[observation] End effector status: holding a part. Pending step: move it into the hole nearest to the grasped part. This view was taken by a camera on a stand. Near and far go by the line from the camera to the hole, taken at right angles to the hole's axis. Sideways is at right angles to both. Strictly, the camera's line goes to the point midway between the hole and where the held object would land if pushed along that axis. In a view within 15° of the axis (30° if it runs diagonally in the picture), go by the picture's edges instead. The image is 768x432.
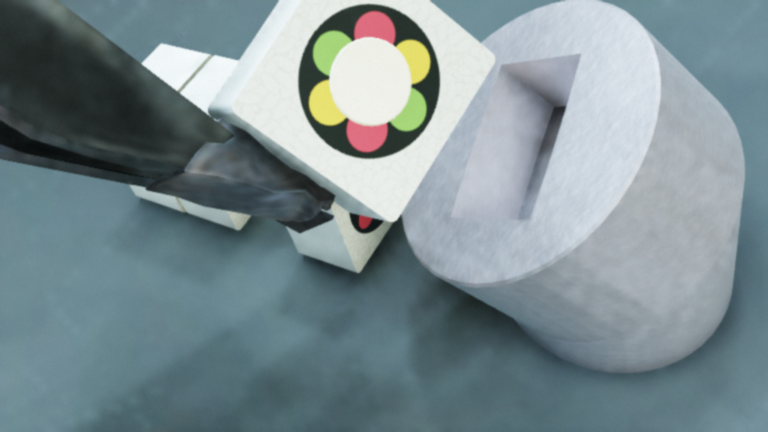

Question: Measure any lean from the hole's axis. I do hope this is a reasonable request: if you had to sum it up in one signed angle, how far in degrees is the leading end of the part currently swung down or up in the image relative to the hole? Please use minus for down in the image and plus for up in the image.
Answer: -2°
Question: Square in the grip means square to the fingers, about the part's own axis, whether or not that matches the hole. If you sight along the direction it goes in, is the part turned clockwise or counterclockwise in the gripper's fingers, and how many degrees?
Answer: Clockwise, 11 degrees
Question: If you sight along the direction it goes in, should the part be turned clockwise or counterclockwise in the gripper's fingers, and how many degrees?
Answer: Counterclockwise, 11 degrees
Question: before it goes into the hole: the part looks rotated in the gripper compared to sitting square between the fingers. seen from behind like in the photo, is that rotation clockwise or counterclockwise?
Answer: clockwise
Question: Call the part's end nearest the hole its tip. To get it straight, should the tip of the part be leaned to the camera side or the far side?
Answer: Lean it 16° to the far side.
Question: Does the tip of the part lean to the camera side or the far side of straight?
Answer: It leans to the camera side, by 16°.
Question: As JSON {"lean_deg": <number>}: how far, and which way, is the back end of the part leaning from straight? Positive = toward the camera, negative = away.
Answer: {"lean_deg": -16}
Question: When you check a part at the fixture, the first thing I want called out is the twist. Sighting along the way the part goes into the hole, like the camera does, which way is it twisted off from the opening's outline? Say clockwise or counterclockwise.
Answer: clockwise
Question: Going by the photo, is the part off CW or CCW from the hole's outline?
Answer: It's off 11° CW.
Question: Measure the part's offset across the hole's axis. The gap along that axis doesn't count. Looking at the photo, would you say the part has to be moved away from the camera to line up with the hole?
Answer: Yes
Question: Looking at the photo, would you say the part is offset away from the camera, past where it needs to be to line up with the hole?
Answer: No
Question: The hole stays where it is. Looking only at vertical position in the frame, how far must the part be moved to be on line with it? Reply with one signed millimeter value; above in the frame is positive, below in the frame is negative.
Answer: +11.8 mm
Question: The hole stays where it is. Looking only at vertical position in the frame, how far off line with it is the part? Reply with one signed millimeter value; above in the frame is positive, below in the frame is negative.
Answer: -11.8 mm
